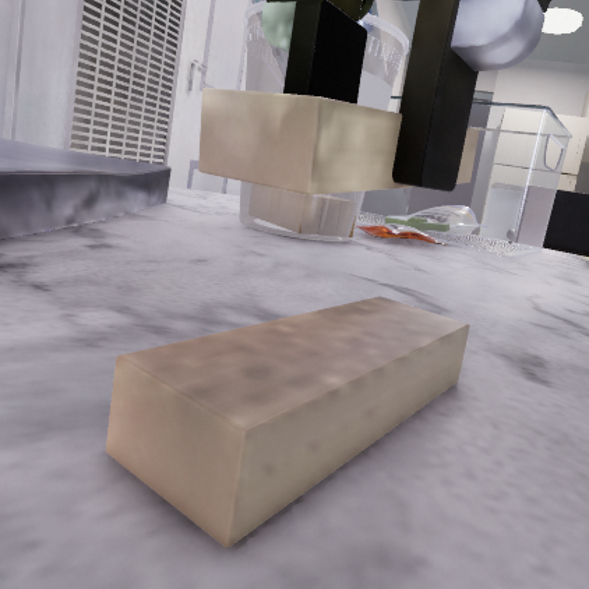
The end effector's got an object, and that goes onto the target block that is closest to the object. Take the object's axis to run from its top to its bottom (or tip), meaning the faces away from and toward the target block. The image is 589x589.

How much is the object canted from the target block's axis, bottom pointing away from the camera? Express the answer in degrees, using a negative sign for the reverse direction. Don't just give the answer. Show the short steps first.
If it were straight, the object would be seen about 90° from end-on
It's seen about 85° from end-on
Its top leans 90 - 85 = 5° toward the camera, so its bottom points away from the camera
So: 5

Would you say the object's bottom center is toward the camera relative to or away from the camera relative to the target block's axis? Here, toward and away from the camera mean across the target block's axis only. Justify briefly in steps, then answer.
Bottom at (363, 178), target block at (340, 335)
Gap along the axis ≈ 29.5 mm
Pushed straight on, it lands at (342, 302)
Its miss has a component of 32.1 px away from the camera
Scale that way ≈ 1.33 px/mm
Offset = 32.1 / 1.33 = 24.1 mm
So: away

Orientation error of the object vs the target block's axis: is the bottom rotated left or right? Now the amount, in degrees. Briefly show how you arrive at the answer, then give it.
Bottom at (363, 178)
10 mm back along its center line: (369, 134)
If it were straight, that would be at (371, 134)
The difference has a component of 2.1 px left
At about 4.44 px/mm, that's 2.1 / 4.44 = 0.5 mm
Its top leans asin(0.5 / 10) = 3° that way, so its bottom points right
So: right, 3°

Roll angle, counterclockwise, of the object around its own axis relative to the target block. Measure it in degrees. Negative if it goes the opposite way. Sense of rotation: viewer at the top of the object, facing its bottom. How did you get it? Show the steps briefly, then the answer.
Across its bottom, its midline runs from (319, 170) to (413, 187)
Matched to the target block, that would run from (320, 170) to (413, 187)
So it's rolled about 1° counterclockwise
So: 1

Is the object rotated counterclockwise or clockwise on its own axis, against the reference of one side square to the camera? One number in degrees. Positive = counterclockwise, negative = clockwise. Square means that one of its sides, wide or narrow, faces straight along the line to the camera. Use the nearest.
-30
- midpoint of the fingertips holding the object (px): (363, 178)
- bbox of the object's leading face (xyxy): [196, 170, 470, 196]
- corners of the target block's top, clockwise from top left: (111, 354), (379, 294), (472, 324), (245, 434)
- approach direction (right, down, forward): [-0.17, 0.98, 0.13]
